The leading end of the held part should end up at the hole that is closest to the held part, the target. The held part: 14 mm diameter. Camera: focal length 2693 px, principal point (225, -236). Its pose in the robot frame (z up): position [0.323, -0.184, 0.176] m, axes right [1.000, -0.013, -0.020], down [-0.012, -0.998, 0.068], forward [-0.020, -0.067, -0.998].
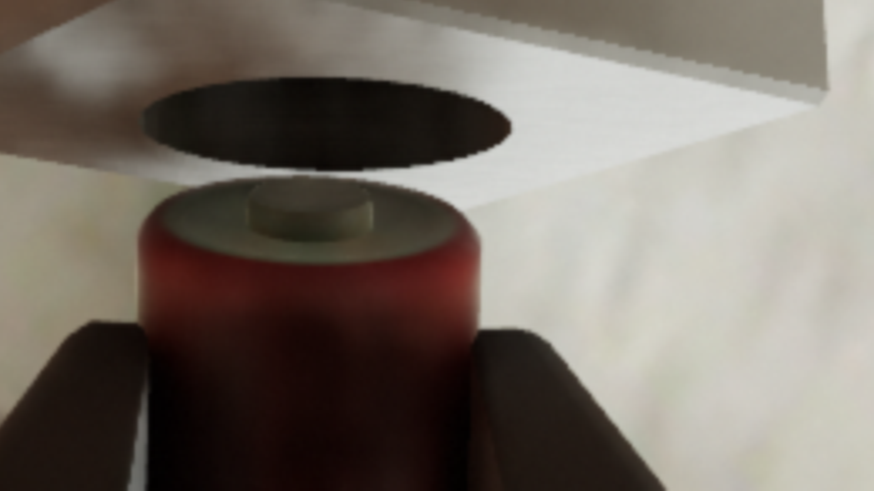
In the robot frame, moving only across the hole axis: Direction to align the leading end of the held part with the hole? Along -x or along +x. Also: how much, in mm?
0.6 mm +x

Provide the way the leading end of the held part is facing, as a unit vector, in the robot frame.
[0.03, 1.00, 0.06]

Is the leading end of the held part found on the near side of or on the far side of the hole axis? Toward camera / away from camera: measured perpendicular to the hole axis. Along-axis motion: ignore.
near side

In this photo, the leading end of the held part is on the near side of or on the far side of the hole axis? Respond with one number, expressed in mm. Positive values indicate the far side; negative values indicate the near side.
-1.5

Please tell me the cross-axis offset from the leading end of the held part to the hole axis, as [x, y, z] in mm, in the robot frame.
[0.6, -0.7, -1.3]

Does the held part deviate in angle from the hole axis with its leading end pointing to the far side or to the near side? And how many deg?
29 deg to the near side
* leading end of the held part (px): (309, 190)
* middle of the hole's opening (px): (324, 127)
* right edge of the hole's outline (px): (512, 130)
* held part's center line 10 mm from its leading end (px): (305, 426)
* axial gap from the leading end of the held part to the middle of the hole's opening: 3.0 mm
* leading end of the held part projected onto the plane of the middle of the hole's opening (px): (311, 117)
